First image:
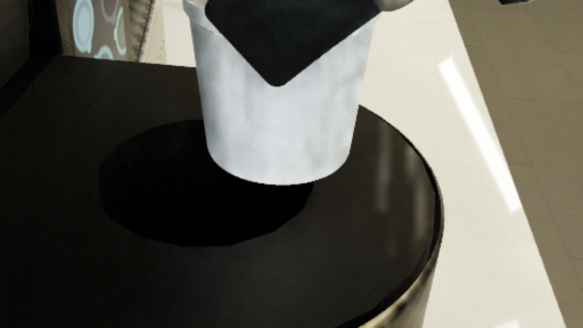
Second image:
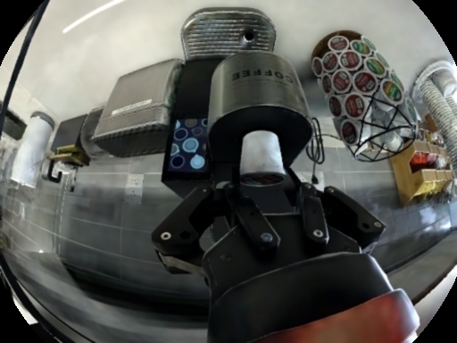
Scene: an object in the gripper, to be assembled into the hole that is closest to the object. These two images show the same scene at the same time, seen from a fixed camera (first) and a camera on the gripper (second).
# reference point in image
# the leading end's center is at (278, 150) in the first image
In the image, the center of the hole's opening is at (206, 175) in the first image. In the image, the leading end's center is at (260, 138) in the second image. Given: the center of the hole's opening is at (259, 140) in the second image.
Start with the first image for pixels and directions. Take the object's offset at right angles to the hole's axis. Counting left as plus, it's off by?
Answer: -18.4 mm

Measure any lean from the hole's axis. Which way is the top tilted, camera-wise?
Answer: Away from the camera.

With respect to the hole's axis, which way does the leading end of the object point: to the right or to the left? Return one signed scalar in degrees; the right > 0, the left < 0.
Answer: 1
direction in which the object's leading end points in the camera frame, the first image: [-0.03, 0.84, 0.55]
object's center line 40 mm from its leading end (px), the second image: (261, 174)
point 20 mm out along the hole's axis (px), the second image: (261, 156)
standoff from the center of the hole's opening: 7.8 mm
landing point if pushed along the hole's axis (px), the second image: (259, 131)
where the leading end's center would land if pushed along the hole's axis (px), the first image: (277, 174)
